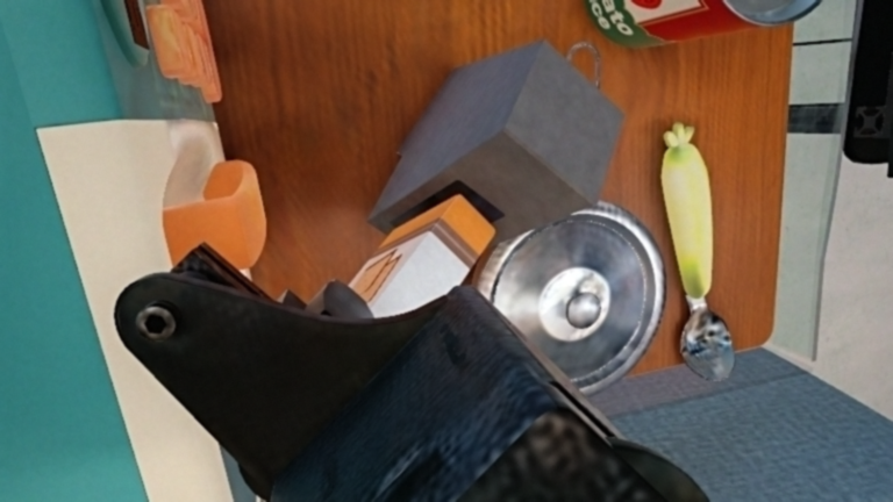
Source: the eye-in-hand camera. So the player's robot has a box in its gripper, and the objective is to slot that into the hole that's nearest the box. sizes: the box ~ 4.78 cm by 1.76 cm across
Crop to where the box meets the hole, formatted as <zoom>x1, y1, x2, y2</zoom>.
<zoom>260, 80, 550, 370</zoom>
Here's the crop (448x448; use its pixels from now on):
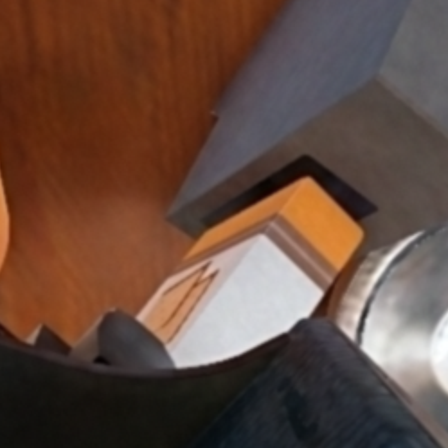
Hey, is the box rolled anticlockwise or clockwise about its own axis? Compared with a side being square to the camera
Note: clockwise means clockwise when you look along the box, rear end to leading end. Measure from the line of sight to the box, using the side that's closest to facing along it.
Clockwise
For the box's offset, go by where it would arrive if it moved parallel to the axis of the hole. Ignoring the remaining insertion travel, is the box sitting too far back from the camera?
No.
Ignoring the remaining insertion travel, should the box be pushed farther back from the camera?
Yes.
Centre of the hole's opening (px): (281,215)
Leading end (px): (280,229)
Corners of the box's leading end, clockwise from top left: (207,228), (309,171), (369,231), (258,276)
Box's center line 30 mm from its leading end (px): (205,330)
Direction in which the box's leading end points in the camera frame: [0.52, -0.71, 0.48]
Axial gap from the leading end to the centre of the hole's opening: 6.5 mm
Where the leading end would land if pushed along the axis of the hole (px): (291,207)
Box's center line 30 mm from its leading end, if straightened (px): (227,344)
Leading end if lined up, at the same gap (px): (271,238)
